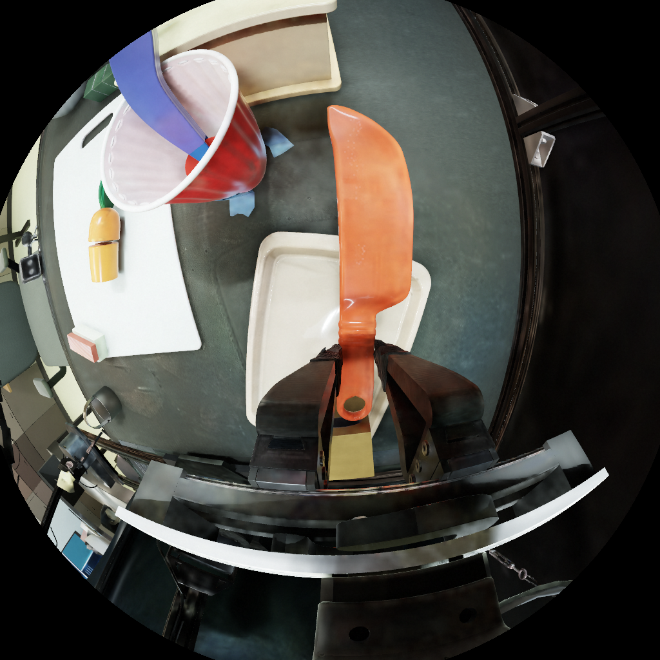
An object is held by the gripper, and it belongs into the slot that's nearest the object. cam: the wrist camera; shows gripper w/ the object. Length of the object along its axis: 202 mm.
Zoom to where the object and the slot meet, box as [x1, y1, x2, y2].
[300, 310, 460, 470]
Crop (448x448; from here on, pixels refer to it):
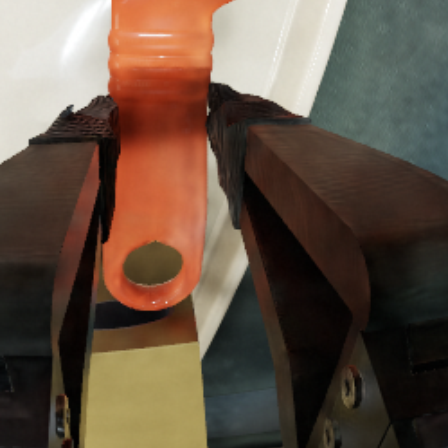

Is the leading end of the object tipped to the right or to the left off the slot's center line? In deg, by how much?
10° left

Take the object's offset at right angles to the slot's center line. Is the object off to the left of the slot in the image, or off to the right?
It's off to the right.

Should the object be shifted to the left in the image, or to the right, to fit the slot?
It should be shifted to the left.

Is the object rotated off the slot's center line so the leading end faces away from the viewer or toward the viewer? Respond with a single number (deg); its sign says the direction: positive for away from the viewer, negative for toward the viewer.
4

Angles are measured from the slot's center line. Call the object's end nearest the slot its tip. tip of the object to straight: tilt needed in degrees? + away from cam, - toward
-4°
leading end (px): (148, 304)
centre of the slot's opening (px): (116, 314)
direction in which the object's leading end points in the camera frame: [-0.01, 0.91, 0.42]
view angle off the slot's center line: 47°
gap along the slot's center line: 0.8 mm
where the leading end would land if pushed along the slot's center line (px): (148, 306)
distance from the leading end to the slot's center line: 8.8 mm
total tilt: 10°
